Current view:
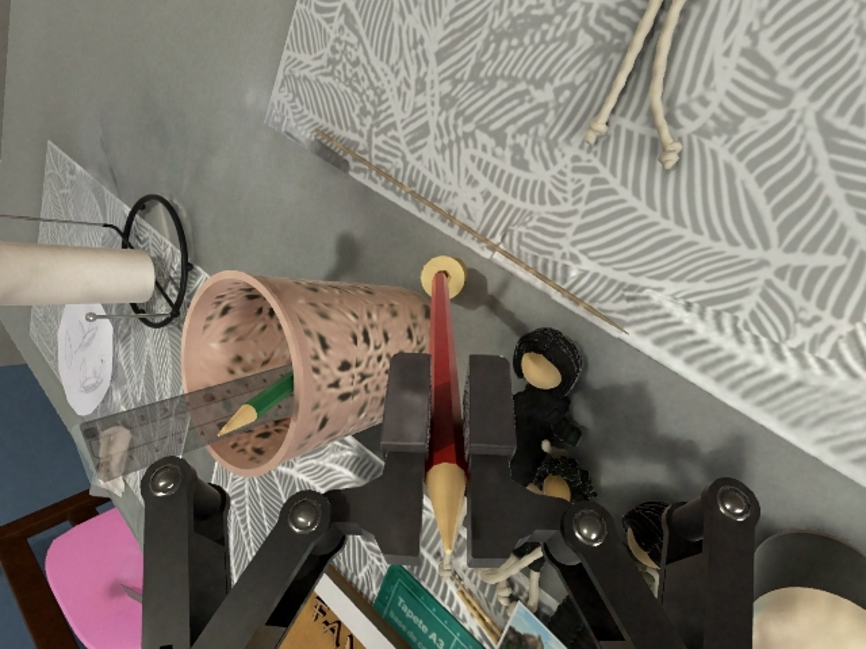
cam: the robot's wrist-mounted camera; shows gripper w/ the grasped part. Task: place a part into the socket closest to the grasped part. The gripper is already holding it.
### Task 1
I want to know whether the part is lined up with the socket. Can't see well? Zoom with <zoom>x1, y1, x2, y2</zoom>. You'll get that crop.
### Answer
<zoom>360, 170, 500, 310</zoom>
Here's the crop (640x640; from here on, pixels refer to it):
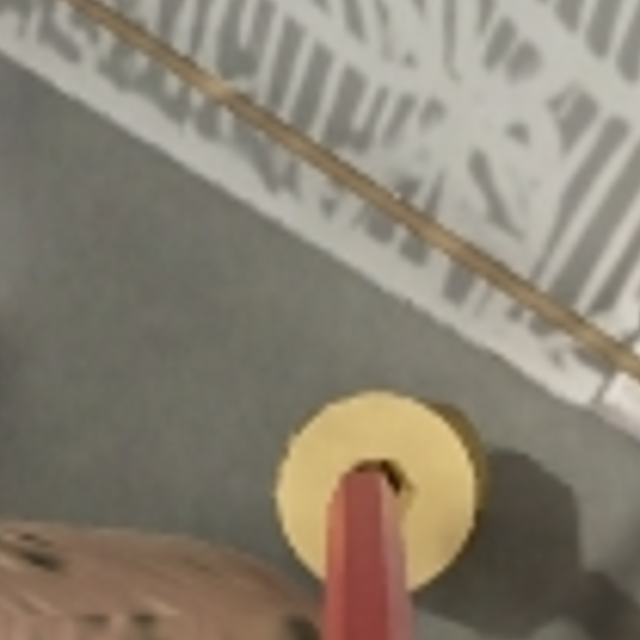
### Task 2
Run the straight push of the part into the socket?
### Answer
No. Swing the part's tail end 2° to the right and 10° toward the top of the picture, pivoting on its leading end. Move the part 2.4 mm to the right. Then push it straight in.
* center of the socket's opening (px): [377, 495]
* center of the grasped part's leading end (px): [363, 499]
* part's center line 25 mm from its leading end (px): [365, 556]
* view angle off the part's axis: 12°
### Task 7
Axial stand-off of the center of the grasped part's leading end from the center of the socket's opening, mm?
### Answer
Hard to tell from nearly end-on: probably 13 to 40 mm. A look from the side would settle it.
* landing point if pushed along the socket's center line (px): [355, 493]
